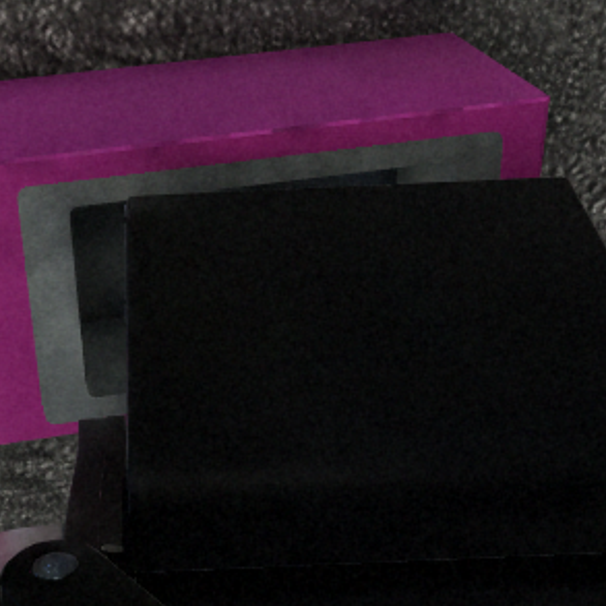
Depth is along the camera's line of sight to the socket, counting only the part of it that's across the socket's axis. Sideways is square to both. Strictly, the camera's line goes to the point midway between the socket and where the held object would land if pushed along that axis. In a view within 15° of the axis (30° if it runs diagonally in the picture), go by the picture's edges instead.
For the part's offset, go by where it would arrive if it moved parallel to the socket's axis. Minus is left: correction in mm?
-10.7 mm

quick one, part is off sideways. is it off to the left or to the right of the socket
to the right

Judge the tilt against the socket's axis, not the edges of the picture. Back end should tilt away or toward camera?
toward

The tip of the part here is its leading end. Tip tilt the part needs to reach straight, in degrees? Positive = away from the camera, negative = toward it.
+5.6°

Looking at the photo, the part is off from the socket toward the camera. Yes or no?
Yes

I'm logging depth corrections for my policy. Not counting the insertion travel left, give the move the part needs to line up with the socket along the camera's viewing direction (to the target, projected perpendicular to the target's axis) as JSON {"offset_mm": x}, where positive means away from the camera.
{"offset_mm": 4.8}

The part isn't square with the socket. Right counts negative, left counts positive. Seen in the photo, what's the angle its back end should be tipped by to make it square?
-12.8°
